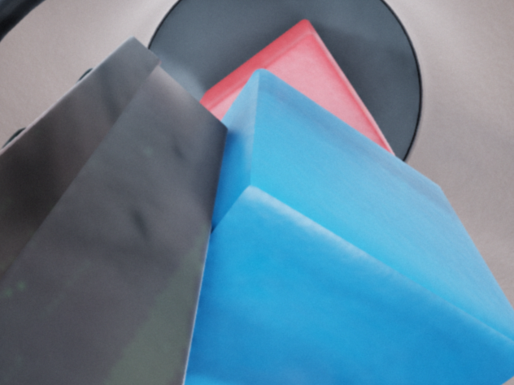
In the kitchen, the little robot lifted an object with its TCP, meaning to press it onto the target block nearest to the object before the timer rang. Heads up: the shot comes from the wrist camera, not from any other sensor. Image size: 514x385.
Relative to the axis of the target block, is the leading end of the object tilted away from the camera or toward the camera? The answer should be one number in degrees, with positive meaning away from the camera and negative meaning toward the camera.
-6
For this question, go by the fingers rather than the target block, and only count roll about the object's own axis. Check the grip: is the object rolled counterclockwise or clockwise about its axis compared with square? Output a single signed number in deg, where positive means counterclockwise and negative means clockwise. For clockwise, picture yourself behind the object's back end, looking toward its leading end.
11
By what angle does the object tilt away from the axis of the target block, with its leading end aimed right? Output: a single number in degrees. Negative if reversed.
-1
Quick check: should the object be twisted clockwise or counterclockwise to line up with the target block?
clockwise
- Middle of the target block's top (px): [290, 147]
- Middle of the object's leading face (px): [288, 209]
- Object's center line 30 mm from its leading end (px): [294, 350]
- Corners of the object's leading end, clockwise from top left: [259, 61], [442, 185], [309, 319], [144, 231]
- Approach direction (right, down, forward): [0.06, -0.40, 0.91]
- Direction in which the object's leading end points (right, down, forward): [0.03, -0.49, 0.87]
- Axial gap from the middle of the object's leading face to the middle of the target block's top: 30.6 mm
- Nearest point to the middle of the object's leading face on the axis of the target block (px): [292, 207]
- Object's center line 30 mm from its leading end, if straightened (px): [289, 329]
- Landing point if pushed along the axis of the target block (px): [287, 148]
